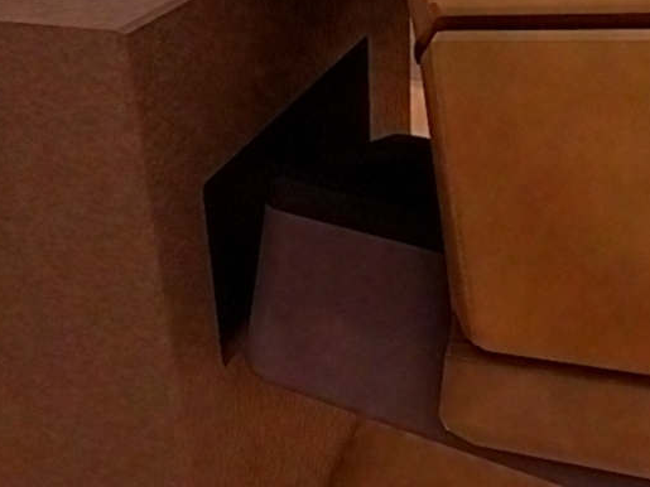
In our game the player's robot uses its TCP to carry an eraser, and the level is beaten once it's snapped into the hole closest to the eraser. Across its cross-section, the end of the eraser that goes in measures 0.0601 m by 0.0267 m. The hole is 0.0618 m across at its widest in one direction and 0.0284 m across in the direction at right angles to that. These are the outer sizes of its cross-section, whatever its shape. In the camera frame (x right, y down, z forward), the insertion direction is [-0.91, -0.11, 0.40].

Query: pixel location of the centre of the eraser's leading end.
(326, 230)
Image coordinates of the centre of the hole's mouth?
(305, 178)
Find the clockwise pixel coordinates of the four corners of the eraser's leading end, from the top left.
(262, 173), (390, 131), (368, 269), (235, 369)
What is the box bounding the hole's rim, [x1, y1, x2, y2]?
[202, 34, 371, 370]
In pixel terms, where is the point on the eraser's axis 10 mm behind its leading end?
(386, 245)
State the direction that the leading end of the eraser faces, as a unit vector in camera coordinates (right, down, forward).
[-0.91, -0.19, 0.38]
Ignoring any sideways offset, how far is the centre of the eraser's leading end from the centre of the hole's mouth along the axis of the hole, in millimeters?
4.2 mm
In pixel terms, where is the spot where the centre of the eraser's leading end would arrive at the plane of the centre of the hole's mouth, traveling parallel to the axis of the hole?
(302, 226)
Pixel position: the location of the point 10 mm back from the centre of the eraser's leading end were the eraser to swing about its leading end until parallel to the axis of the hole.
(386, 240)
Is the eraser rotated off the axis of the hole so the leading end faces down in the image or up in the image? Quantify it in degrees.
4° up
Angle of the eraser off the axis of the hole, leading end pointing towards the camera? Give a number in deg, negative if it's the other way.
2
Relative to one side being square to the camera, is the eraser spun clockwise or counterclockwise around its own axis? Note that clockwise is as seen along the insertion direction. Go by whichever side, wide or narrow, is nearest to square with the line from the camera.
Counterclockwise
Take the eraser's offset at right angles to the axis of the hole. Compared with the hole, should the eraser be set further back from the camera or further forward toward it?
Further forward
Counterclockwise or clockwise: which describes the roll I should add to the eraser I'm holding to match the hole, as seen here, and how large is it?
Counterclockwise, 18°.
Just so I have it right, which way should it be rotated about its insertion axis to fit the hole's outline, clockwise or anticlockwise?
Anticlockwise
